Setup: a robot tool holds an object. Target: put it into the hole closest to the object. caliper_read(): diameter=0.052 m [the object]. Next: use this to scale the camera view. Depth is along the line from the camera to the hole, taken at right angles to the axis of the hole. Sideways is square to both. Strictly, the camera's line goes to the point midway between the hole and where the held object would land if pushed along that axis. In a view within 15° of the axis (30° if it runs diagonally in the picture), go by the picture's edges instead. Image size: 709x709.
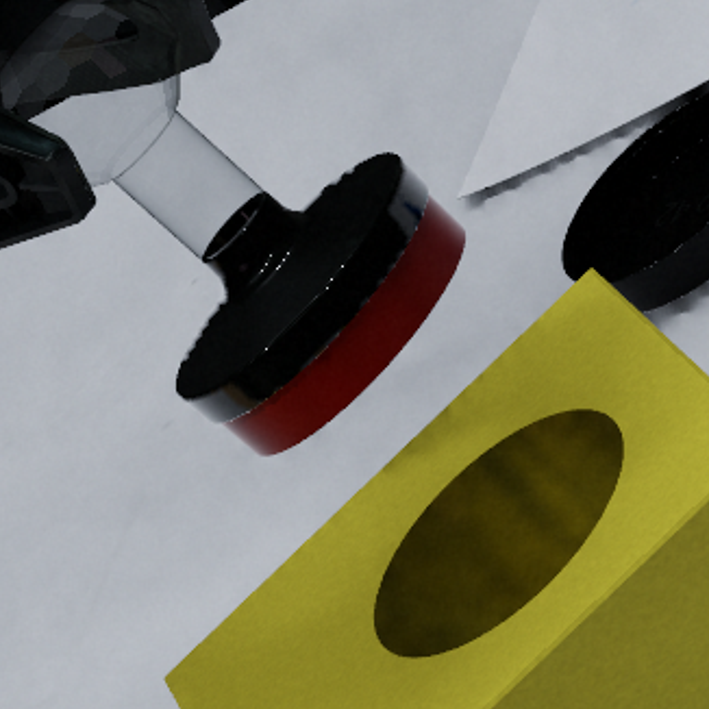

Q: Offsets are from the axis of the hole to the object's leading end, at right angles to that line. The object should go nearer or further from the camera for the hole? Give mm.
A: Nearer, 5 mm.

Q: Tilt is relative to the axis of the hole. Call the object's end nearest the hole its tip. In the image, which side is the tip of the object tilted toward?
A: Right

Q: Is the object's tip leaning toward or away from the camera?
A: It's leaning toward the camera.

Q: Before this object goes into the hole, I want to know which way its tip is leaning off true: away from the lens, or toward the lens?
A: Toward the lens

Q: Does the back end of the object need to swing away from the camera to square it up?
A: No

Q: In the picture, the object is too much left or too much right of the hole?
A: Too much right

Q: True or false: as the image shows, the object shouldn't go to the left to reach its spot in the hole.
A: False

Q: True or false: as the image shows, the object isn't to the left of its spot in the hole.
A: True
